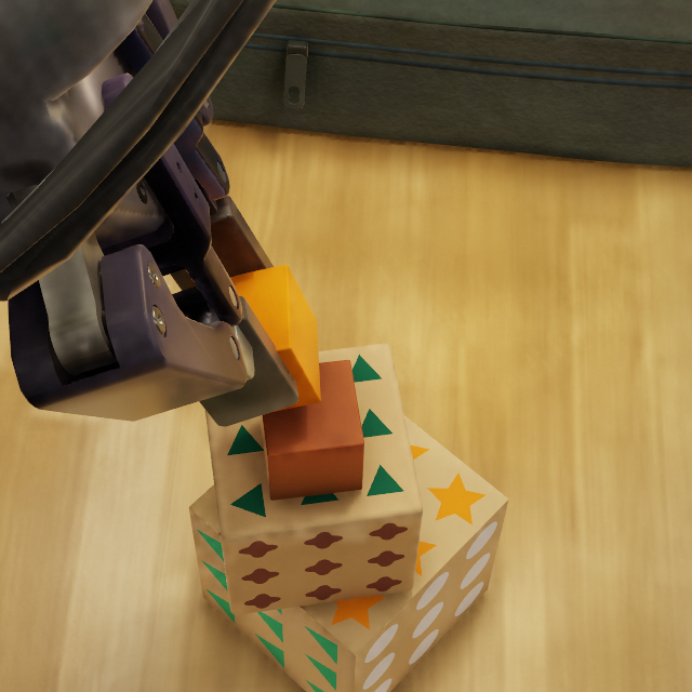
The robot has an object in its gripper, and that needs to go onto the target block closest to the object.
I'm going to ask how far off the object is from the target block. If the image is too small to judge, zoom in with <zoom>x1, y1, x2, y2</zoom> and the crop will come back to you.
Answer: <zoom>120, 300, 410, 590</zoom>
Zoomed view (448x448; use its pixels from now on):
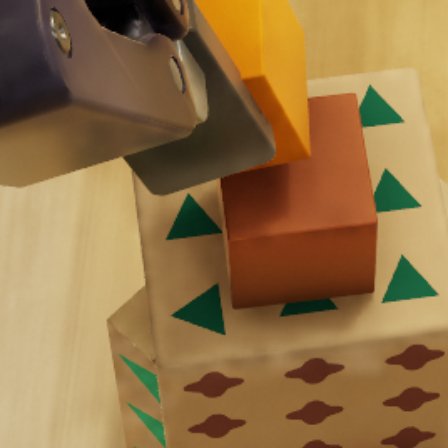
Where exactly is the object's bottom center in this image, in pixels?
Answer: [234, 109]
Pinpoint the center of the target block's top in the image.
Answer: [293, 164]
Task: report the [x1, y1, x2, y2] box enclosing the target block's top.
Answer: [209, 90, 379, 241]
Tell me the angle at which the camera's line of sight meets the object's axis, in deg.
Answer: 38 degrees
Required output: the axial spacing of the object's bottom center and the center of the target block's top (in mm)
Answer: 4.9 mm
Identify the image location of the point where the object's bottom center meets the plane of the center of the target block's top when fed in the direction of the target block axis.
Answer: [235, 124]
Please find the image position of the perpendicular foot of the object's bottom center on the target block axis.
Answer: [293, 149]
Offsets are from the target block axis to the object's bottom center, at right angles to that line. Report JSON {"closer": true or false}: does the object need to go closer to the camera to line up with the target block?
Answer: {"closer": true}
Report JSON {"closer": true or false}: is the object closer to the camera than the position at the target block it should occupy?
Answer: {"closer": false}
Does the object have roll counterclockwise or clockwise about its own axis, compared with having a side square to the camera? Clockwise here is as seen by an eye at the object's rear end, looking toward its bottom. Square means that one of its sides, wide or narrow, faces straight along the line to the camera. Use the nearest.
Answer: clockwise
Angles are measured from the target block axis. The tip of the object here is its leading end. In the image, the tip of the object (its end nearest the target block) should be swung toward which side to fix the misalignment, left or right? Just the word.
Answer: left
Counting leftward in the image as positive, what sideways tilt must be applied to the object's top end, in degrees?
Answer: -17°
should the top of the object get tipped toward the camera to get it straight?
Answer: yes
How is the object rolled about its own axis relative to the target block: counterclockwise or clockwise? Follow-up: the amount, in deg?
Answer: clockwise, 5 degrees
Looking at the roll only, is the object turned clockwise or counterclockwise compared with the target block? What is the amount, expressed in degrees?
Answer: clockwise, 5 degrees
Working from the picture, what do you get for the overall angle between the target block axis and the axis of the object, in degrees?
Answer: 17 degrees
